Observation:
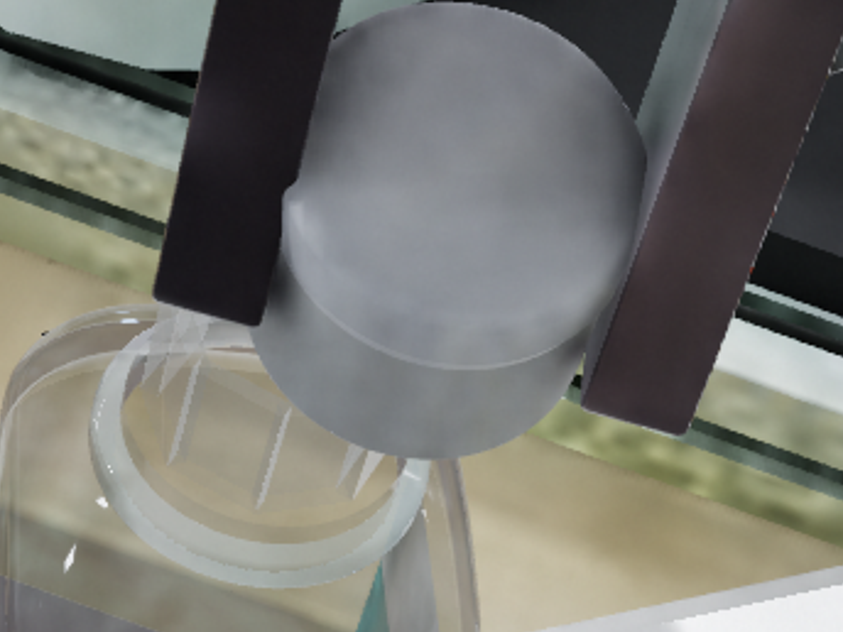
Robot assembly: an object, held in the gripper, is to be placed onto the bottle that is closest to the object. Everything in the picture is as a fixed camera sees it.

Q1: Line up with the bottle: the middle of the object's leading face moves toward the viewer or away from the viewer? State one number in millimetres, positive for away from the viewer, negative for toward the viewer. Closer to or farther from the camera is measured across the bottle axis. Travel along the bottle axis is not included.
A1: 0.5

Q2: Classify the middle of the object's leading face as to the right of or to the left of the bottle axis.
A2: Right

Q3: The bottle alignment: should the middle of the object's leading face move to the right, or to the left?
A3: Left

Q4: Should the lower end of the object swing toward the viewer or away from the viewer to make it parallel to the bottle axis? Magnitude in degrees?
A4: Toward, 15°

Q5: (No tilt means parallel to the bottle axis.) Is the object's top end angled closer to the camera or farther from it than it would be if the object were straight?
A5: It's angled closer to the camera.

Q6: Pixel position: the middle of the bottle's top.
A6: [296, 314]

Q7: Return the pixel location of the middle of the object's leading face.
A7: [415, 303]

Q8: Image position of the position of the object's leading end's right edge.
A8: [581, 354]

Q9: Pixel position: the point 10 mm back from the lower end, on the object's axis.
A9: [442, 230]

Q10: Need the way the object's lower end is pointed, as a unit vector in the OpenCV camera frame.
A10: [-0.19, 0.45, 0.87]

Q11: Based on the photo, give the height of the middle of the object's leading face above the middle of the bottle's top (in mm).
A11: 4.9 mm
